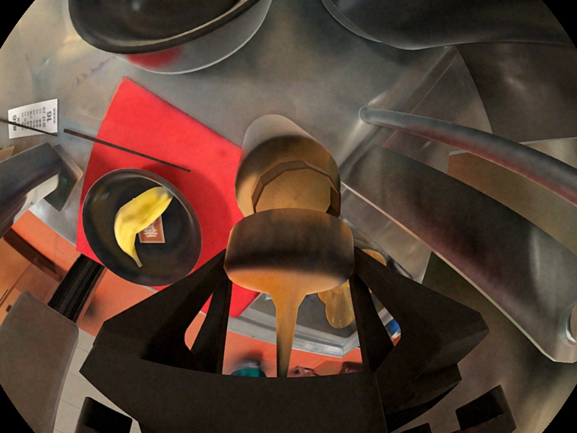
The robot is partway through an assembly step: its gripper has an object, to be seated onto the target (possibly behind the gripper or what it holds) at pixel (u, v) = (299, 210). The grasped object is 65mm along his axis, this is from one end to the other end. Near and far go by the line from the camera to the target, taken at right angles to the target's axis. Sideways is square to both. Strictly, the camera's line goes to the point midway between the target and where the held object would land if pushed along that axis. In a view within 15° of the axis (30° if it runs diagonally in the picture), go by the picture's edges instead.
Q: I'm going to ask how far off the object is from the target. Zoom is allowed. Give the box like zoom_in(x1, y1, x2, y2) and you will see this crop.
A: zoom_in(80, 83, 430, 433)
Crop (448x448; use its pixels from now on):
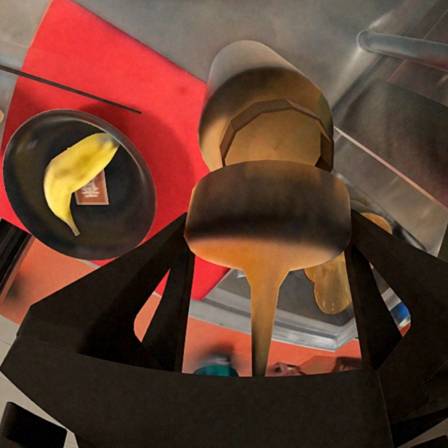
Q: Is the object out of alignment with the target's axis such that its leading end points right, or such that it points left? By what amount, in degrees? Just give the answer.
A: Right, 20.4 degrees
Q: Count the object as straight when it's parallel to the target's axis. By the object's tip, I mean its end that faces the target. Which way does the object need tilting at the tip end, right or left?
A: Left
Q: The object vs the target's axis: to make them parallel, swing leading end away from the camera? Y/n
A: Yes
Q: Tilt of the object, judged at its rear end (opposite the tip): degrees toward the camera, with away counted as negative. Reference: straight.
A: -22.3°
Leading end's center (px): (270, 206)
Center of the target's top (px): (281, 163)
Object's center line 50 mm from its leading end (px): (271, 339)
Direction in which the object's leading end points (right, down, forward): [0.00, -0.83, 0.56]
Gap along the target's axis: 0.0276 m
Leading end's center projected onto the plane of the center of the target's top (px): (257, 173)
